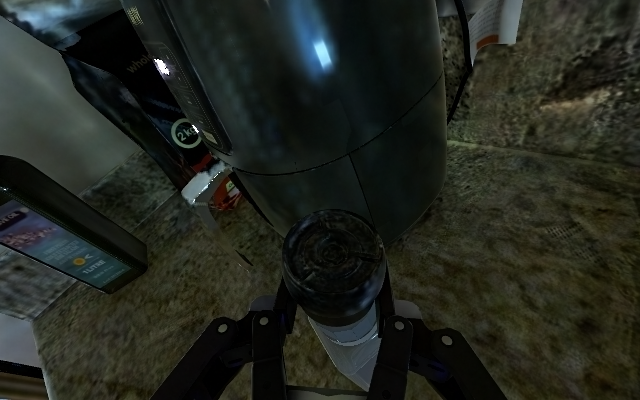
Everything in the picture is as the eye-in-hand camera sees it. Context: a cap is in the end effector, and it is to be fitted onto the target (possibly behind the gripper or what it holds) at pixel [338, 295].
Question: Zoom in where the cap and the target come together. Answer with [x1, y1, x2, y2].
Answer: [270, 230, 410, 370]
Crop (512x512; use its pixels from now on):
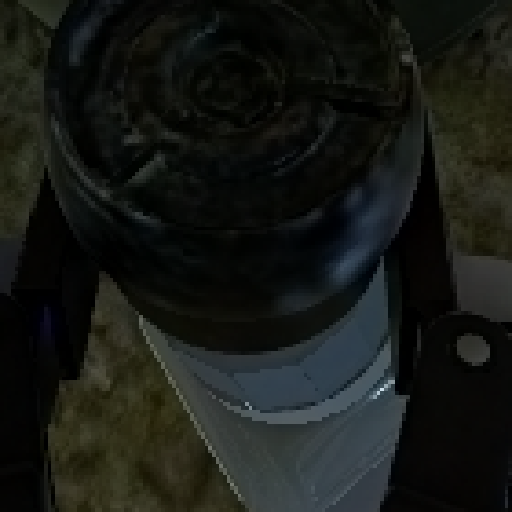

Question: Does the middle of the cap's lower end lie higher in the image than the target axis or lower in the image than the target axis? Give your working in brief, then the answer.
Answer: Leading end at x=241, y=206, target at x=252, y=241
Gap along the axis ≈ 5.7 mm
Pushed straight on, it lands at x=250, y=221
Its miss has a component of 20.1 px up in the image
Scale that way ≈ 5.89 px/mm
Offset = 20.1 / 5.89 = 3.4 mm
Answer: higher

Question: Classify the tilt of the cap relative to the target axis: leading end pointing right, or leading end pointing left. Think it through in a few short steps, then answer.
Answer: Leading end at x=241, y=206
30 mm back along its center line: x=232, y=108
If it were straight, that would be at x=185, y=118
The difference has a component of 46.3 px right
At about 6.9 px/mm, that's 46.3 / 6.9 = 6.7 mm
Its top leans asin(6.7 / 30) = 13° that way, so its leading end points left
Answer: left

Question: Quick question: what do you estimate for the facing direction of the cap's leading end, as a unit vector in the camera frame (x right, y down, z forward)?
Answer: [0.08, 0.69, 0.72]

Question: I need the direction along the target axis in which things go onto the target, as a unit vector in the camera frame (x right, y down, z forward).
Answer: [0.30, 0.64, 0.70]
